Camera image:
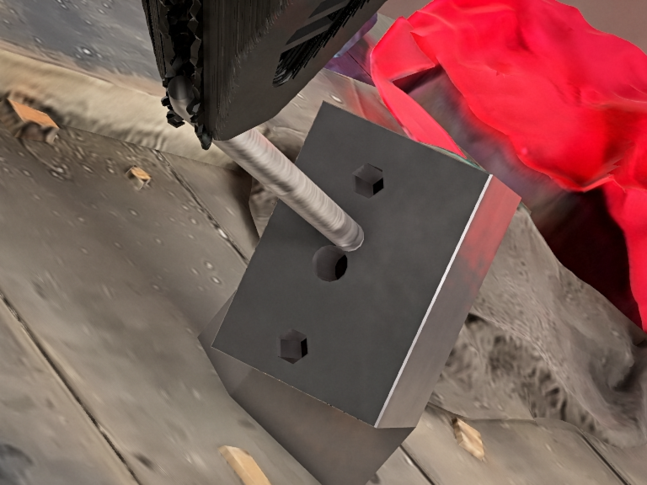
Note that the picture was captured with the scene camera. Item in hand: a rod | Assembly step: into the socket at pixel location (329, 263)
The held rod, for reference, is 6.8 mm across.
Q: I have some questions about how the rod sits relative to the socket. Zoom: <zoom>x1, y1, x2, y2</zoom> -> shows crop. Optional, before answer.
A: <zoom>260, 130, 430, 300</zoom>
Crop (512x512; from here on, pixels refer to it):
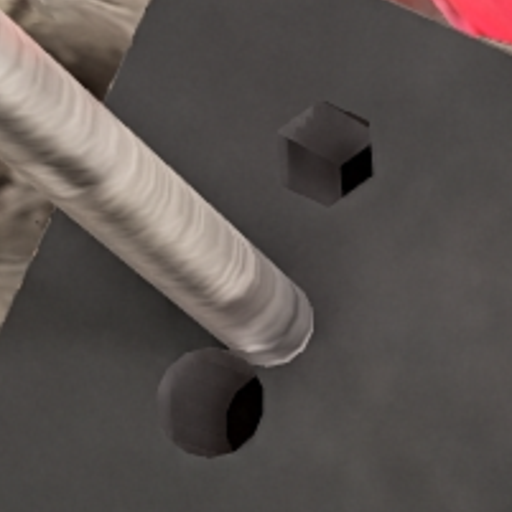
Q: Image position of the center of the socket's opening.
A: (210, 402)
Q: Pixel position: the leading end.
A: (268, 321)
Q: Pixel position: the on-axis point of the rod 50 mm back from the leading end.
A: (115, 187)
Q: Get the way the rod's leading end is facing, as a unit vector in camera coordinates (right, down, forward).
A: [0.21, 0.17, 0.96]
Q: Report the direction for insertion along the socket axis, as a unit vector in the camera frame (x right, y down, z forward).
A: [0.25, 0.09, 0.96]
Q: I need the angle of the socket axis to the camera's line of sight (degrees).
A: 15°
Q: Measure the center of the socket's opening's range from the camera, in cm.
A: 40.3 cm
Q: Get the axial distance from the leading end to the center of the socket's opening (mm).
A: 2.1 mm
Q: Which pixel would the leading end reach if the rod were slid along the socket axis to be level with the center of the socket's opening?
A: (274, 324)
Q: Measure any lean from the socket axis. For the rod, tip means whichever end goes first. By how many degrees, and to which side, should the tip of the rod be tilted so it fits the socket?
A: 2° to the right
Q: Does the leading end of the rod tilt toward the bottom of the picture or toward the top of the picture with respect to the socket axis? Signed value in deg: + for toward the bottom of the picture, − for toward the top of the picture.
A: 5
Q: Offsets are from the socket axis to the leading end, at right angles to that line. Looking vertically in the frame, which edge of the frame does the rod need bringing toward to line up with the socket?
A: The bottom edge
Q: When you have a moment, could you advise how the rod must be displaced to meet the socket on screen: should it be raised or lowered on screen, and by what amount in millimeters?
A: Lowered, 5.7 mm
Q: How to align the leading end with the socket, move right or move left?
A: Left
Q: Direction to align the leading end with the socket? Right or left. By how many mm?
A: Left, 5.0 mm
